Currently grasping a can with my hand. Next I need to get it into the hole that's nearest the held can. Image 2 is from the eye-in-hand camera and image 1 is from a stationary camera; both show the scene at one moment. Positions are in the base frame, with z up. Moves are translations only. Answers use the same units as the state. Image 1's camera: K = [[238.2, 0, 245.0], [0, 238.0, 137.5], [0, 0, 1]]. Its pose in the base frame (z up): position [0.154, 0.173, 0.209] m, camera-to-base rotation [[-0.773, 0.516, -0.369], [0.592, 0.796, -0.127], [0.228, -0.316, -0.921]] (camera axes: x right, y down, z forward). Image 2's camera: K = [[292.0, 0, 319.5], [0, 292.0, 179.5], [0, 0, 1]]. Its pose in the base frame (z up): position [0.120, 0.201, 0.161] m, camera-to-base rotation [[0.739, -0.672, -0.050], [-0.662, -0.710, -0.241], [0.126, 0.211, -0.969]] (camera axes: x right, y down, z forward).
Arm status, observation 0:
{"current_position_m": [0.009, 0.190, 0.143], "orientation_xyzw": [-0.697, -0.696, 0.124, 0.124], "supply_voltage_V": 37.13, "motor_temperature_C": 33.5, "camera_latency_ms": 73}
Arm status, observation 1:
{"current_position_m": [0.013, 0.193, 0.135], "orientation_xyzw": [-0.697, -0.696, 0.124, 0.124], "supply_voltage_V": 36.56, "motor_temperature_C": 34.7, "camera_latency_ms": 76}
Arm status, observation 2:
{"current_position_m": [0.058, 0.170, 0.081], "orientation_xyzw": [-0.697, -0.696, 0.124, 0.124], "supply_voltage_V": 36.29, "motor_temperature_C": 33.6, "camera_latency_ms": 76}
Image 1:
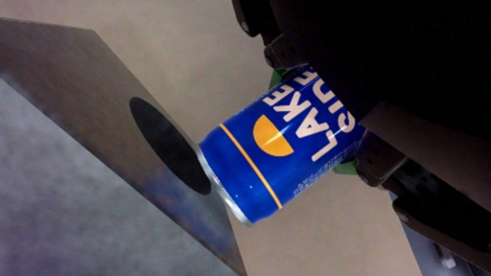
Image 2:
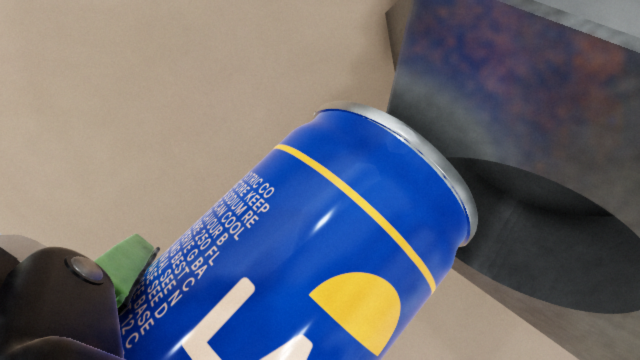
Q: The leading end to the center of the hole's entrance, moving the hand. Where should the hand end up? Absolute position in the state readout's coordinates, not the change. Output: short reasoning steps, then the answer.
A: Now at [0.058, 0.170, 0.081]
Move by [0.008, -0.027, 0.014]
x: 0.058 + 0.008 = 0.066
y: 0.170 - 0.027 = 0.143
z: 0.081 + 0.014 = 0.095
Answer: [0.066, 0.143, 0.095]

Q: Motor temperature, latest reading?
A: 33.6 C

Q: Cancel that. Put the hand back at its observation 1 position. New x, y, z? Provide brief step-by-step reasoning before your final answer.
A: Now at [0.058, 0.170, 0.081]
Move by [-0.045, 0.023, 0.054]
x: 0.058 - 0.045 = 0.013
y: 0.170 + 0.023 = 0.193
z: 0.081 + 0.054 = 0.135
Answer: [0.013, 0.193, 0.135]
